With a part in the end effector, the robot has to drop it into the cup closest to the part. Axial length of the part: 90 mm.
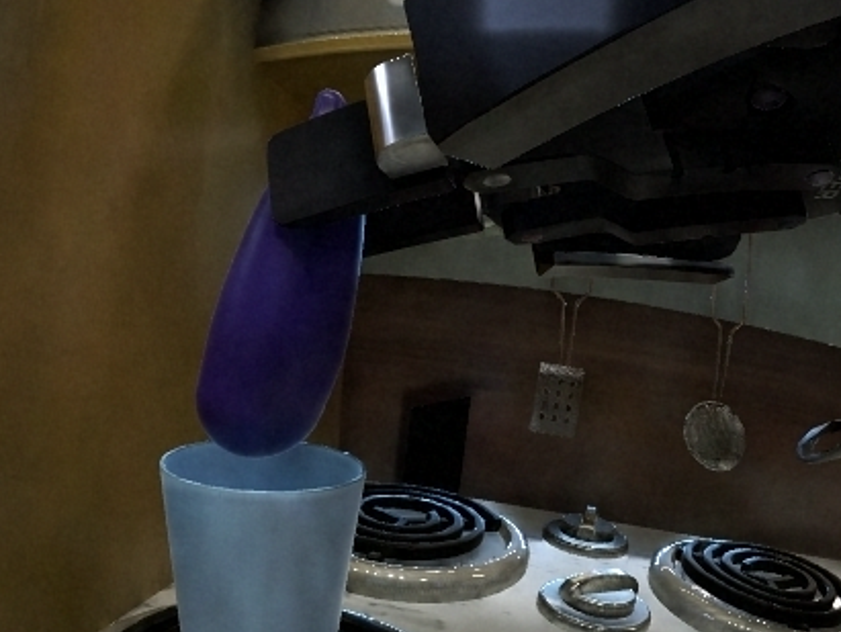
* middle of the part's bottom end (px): (243, 454)
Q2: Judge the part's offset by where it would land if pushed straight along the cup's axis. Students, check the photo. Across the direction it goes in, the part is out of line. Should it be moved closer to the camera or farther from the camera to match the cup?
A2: Closer
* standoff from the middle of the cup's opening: 1 mm
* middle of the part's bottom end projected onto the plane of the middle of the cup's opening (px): (243, 456)
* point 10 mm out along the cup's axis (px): (265, 418)
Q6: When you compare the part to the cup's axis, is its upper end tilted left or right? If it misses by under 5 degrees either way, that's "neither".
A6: right
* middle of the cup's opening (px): (263, 461)
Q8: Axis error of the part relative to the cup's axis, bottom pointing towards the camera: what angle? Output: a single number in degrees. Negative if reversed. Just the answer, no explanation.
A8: -4
